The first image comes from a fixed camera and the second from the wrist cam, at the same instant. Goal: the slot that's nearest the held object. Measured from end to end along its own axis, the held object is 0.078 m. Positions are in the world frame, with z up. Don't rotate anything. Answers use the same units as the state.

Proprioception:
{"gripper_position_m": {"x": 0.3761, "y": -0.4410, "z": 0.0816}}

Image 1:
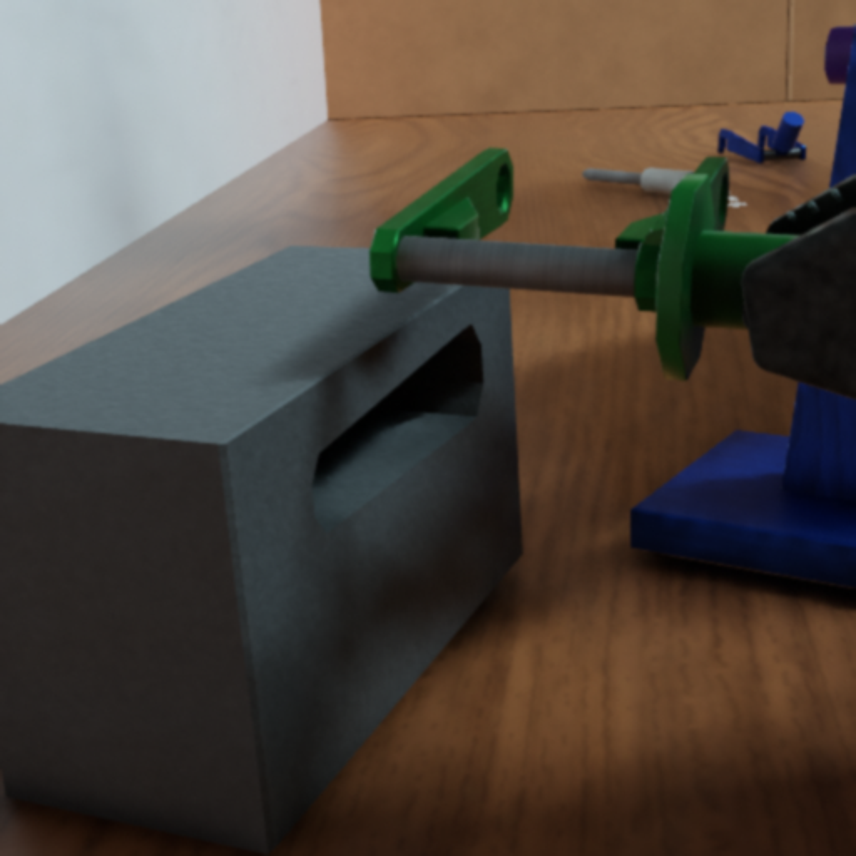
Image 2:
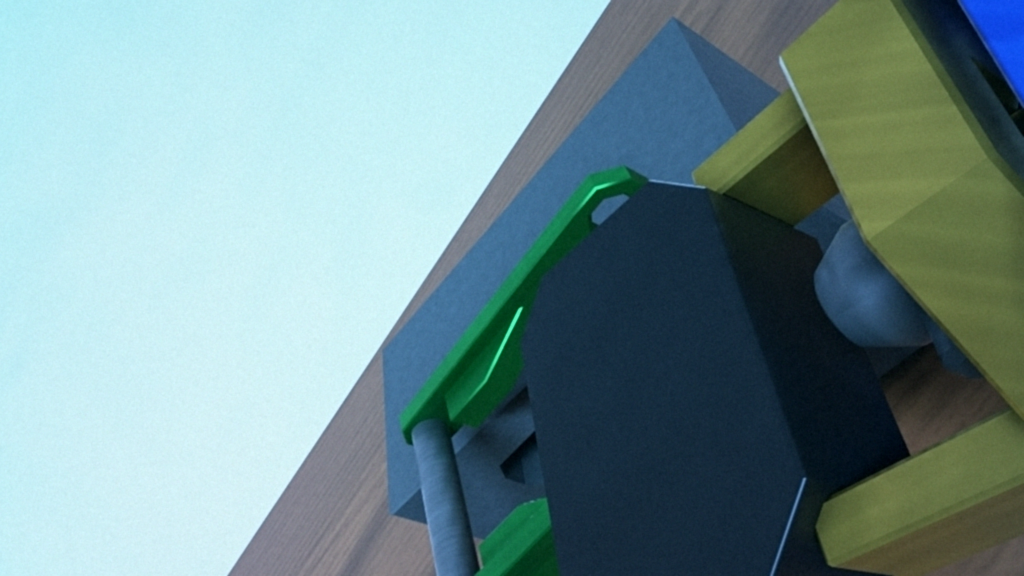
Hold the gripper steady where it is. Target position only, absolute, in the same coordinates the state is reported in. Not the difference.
{"x": 0.3761, "y": -0.4410, "z": 0.0816}
